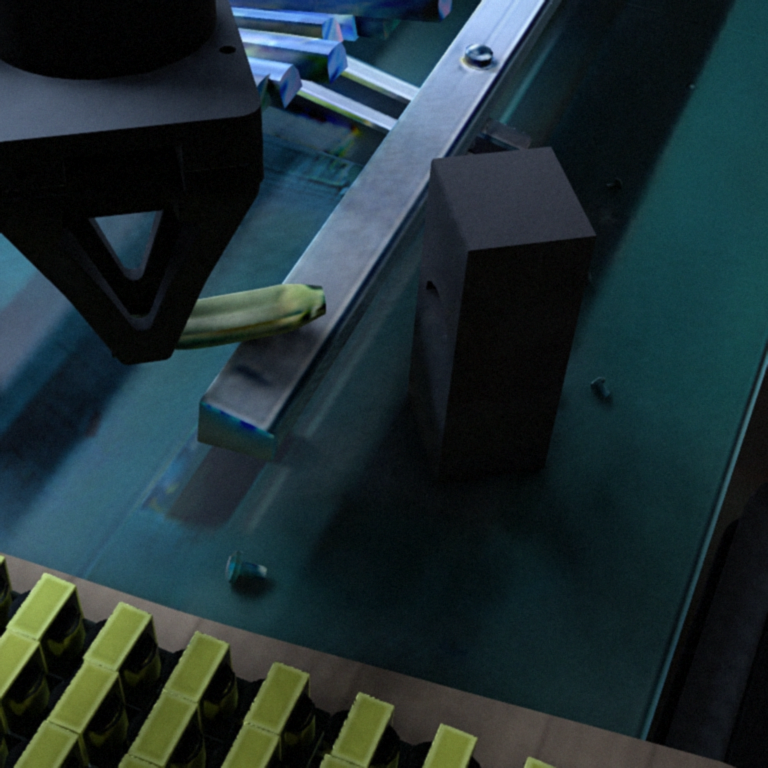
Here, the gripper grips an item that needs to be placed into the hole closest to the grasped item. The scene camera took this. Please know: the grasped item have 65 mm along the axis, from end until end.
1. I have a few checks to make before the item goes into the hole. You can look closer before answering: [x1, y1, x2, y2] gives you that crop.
[50, 50, 470, 470]
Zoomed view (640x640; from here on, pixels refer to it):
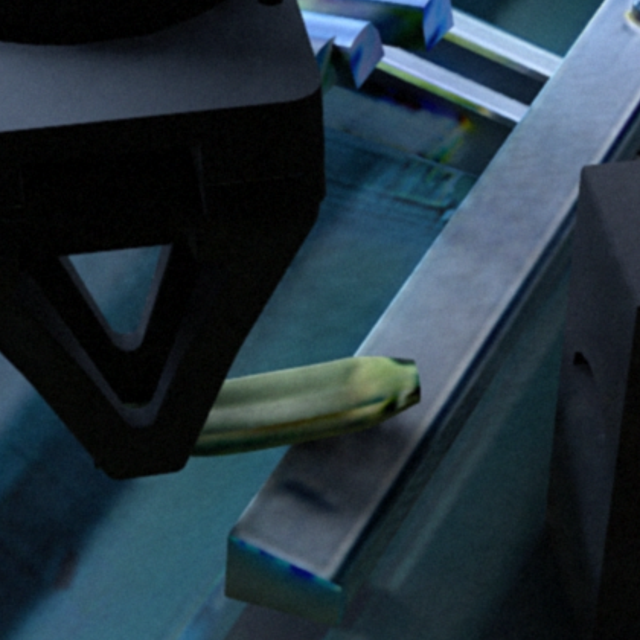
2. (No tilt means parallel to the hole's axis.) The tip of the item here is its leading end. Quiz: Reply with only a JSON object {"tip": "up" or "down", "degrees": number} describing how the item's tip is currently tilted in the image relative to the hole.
{"tip": "up", "degrees": 4}
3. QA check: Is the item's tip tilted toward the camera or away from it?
The tip is tilted 4° toward the camera.
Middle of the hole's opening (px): [589, 387]
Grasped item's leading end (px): [418, 376]
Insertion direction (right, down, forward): [0.97, -0.13, 0.20]
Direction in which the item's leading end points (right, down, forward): [0.97, -0.20, 0.12]
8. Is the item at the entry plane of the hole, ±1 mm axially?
No
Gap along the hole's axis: 3.4 cm
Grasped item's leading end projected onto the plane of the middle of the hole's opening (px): [586, 356]
